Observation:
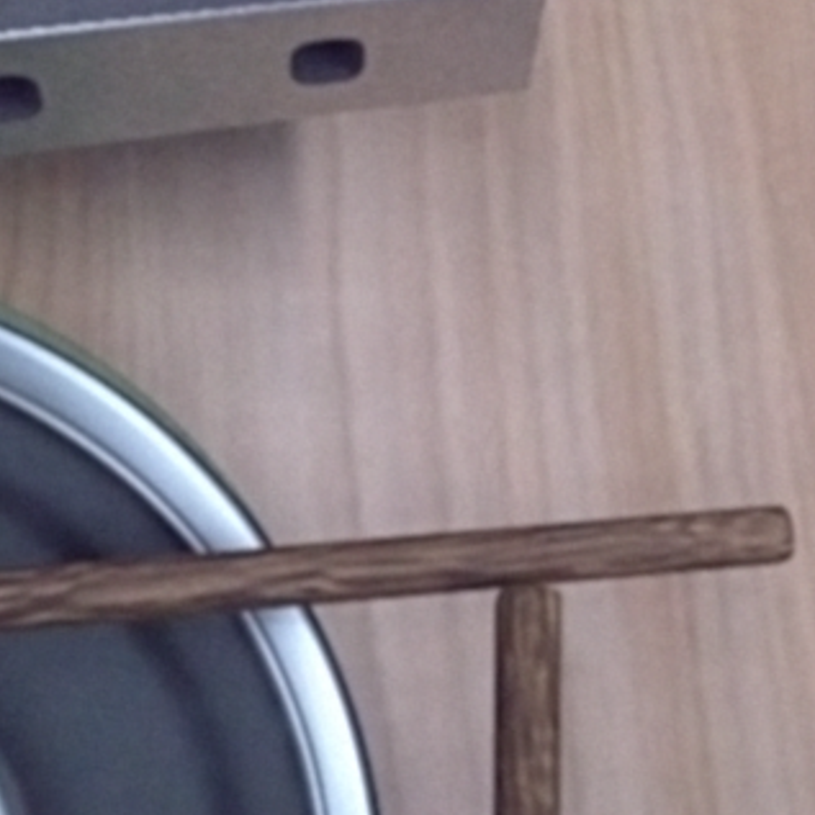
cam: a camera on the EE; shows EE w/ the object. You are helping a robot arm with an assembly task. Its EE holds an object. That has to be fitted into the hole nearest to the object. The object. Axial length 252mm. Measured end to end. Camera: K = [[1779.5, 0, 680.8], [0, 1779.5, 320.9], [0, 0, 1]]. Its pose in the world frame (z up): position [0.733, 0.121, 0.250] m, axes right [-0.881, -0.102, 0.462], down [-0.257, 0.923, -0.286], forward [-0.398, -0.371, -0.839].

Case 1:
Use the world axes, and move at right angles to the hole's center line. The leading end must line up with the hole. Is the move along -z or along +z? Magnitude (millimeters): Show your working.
Move right ≈ -8.5 mm, along [-0.85, -0.36, 0.39]
Move to the far side ≈ -9.9 mm, along [-0.45, 0.08, -0.89]
z: -8.5 × 0.39 + -9.9 × -0.89 = 5.5 mm
So: 5.5 mm +z
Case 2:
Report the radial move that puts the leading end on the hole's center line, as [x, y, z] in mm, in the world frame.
[11.7, 2.3, 5.5]
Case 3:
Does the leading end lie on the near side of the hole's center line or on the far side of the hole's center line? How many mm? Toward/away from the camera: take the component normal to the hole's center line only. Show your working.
Leading end at [528, 593], hole at [327, 62]
Gap along the axis ≈ 68.9 mm
Pushed straight in, it lands at [405, 92]
Its miss has a component of 45.9 px to the far side
Scale that way ≈ 4.62 px/mm
Offset = 45.9 / 4.62 = 9.9 mm
So: 9.9 mm to the far side
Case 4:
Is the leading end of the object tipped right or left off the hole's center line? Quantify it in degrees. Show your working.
Leading end at [528, 593]
20 mm back along its center line: [526, 773]
If it were straight, that would be at [570, 767]
The difference has a component of 44.1 px left
At about 9.42 px/mm, that's 44.1 / 9.42 = 4.7 mm
Its tail end leans asin(4.7 / 20) = 14° that way, so its leading end points right
So: 14° right
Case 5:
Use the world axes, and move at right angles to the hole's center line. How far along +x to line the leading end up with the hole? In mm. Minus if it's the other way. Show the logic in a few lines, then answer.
Move right ≈ -8.5 mm, along [-0.85, -0.36, 0.39]
Move to the far side ≈ -9.9 mm, along [-0.45, 0.08, -0.89]
x: -8.5 × -0.85 + -9.9 × -0.45 = 11.7 mm
So: 11.7
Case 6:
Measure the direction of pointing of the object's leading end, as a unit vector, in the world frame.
[0.08, -0.99, -0.14]
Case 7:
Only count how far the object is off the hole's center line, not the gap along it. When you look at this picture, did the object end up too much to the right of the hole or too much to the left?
right
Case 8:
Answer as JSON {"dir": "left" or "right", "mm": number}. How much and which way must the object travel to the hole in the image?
{"dir": "left", "mm": 8.5}
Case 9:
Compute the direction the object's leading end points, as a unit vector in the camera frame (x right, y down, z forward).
[-0.03, -0.89, 0.45]
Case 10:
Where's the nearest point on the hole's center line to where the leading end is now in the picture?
[444, 585]
